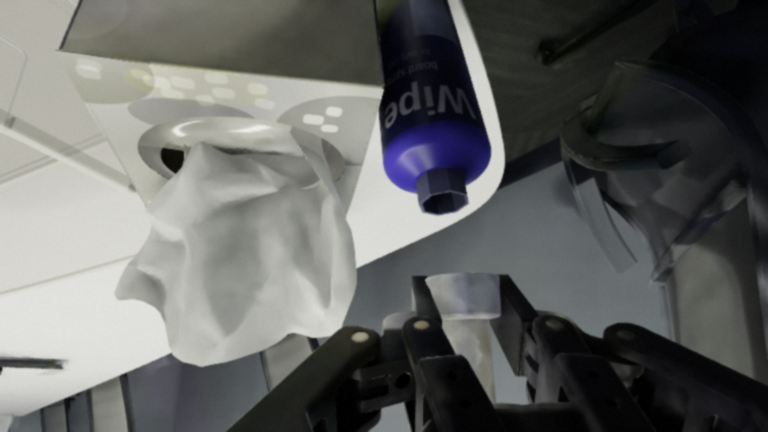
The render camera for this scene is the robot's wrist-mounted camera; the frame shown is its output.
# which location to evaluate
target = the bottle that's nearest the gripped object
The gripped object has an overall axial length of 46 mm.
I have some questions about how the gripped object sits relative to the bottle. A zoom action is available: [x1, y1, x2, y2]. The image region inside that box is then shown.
[280, 160, 530, 410]
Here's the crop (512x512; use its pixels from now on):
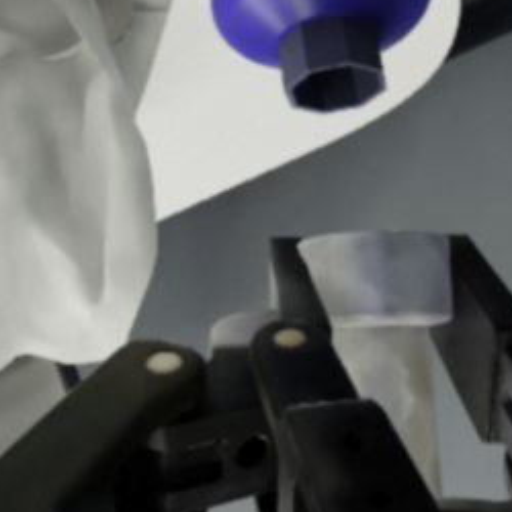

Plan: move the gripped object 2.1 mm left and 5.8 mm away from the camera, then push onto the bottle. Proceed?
No. Swing the gripped object's tail end 5° right and 10° towards the camera, pivoting on its leading end. Then make that move, and slide it straight on.

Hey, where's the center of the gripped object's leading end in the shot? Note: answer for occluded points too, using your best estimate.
(371, 241)

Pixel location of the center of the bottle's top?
(335, 89)

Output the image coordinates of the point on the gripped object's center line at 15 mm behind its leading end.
(377, 321)

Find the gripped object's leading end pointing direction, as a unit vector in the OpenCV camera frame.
[-0.02, -0.96, 0.28]

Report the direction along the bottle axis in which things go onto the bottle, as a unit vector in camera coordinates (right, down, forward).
[-0.08, -0.88, 0.46]

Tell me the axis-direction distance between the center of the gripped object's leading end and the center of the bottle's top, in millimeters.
36.9 mm

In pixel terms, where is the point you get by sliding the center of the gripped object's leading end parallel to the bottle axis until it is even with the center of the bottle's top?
(343, 75)

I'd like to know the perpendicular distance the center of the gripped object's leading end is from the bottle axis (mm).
6.1 mm
